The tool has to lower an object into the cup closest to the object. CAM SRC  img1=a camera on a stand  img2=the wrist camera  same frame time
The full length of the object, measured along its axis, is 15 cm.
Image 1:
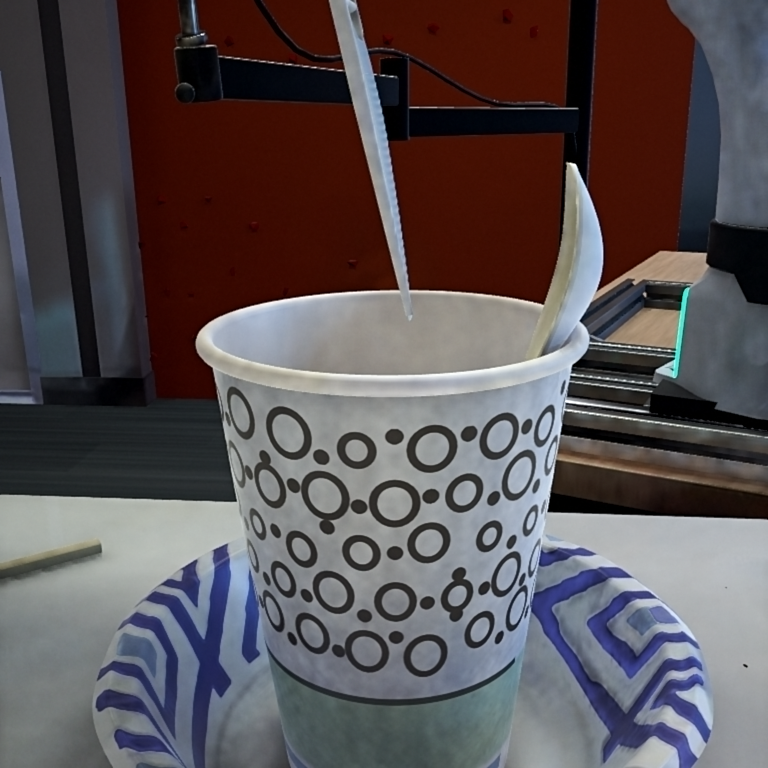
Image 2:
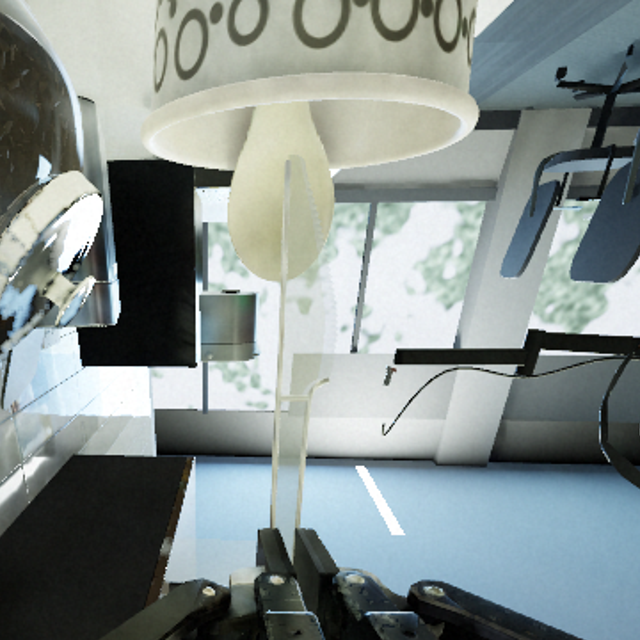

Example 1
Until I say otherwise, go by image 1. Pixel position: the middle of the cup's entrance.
[390, 325]

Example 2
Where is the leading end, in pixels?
[410, 319]

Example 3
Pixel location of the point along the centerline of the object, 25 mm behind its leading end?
[386, 211]

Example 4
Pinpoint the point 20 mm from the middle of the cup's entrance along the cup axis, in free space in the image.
[389, 238]

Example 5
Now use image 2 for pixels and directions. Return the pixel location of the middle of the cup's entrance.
[298, 144]

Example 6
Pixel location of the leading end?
[297, 154]

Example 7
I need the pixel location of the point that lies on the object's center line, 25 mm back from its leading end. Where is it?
[291, 250]

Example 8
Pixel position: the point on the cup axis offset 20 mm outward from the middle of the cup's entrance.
[292, 227]

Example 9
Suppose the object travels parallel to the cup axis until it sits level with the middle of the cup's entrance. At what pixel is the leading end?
[297, 148]

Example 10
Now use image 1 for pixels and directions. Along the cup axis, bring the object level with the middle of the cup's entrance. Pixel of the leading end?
[410, 325]

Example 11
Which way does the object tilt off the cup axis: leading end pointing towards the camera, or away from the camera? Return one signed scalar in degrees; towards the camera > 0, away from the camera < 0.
1

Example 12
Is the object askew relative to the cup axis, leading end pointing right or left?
Right

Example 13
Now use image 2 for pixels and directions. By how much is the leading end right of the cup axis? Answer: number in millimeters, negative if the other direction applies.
0

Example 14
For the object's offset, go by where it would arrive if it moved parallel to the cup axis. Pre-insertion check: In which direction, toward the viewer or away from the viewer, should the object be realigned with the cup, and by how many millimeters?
Toward the viewer, 5 mm

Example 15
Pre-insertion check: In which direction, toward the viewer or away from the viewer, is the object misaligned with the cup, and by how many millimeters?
Away from the viewer, 5 mm
